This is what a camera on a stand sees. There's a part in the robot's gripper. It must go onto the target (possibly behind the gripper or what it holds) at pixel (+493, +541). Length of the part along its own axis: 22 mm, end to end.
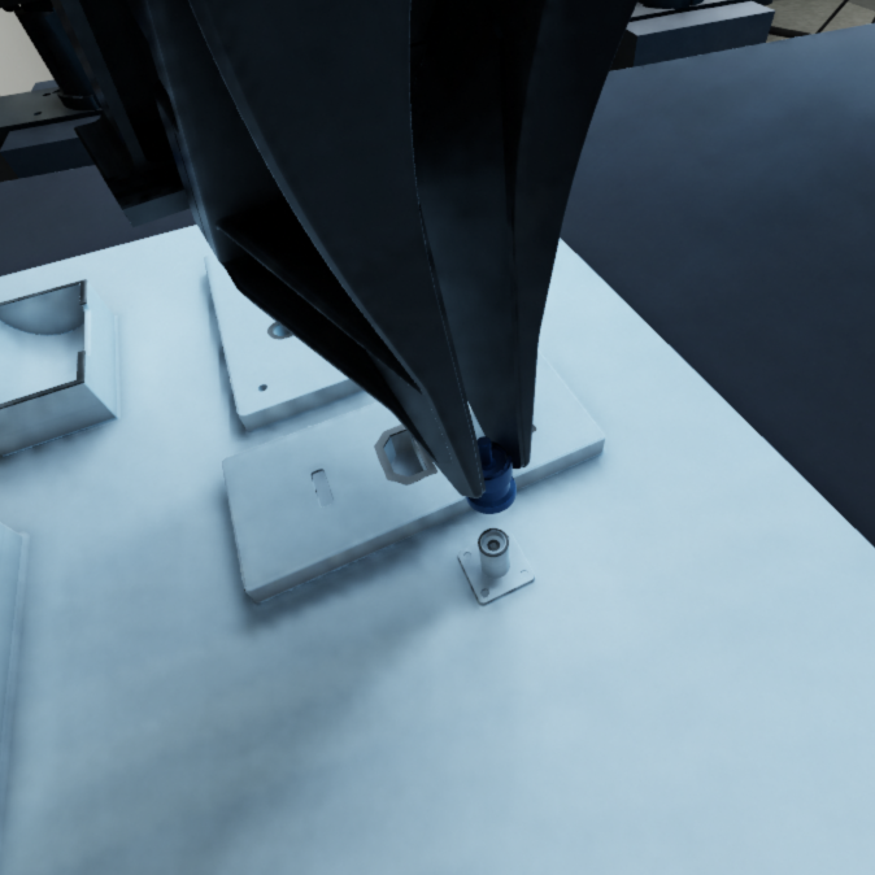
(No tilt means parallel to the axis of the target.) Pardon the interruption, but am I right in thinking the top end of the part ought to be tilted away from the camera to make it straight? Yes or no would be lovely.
No
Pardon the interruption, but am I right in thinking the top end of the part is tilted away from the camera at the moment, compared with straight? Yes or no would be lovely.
Yes
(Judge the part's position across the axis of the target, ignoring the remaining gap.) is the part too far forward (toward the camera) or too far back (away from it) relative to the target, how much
too far back, 10.3 mm
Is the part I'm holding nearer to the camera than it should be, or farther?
It's farther than it should be.
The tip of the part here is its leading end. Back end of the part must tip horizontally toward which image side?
Right
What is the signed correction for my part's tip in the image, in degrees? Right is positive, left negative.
-2.0°
